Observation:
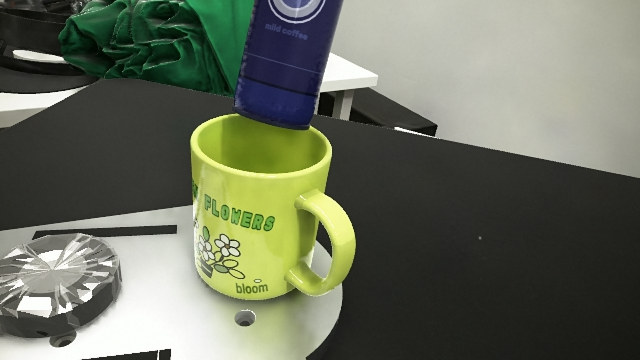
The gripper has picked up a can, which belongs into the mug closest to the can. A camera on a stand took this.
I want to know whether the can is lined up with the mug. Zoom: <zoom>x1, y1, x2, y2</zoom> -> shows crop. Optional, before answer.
<zoom>70, 0, 380, 310</zoom>
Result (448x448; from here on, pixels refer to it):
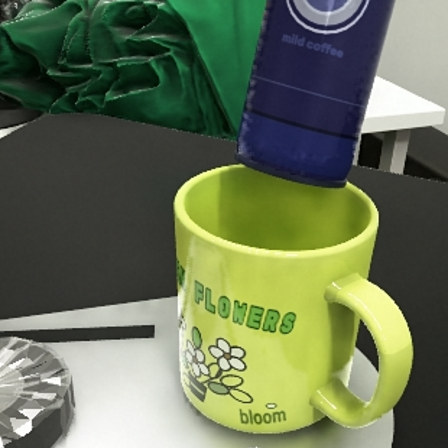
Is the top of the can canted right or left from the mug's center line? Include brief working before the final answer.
Bottom at (290, 171)
50 mm back along its center line: (318, 54)
If it were straight, that would be at (300, 54)
The difference has a component of 19.0 px right
At about 2.49 px/mm, that's 19.0 / 2.49 = 7.6 mm
Its top leans asin(7.6 / 50) = 9° that way, so its bottom points left
Final answer: Right
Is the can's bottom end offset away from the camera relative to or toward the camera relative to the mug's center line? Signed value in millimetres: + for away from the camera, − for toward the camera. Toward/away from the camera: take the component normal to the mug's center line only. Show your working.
Bottom at (290, 171), mug at (279, 202)
Gap along the axis ≈ 8.6 mm
Pushed straight in, it lands at (288, 189)
Its miss has a component of 13.8 px away from the camera
Scale that way ≈ 1.0 px/mm
Offset = 13.8 / 1.0 = 13.8 mm
Final answer: 13.8
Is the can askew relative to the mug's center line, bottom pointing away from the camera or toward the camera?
Toward
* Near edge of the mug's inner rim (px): (275, 249)
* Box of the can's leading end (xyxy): [233, 155, 345, 188]
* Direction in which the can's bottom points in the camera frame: [-0.26, 0.93, 0.26]
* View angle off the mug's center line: 64°
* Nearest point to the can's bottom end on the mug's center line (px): (280, 183)
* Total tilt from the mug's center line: 17°
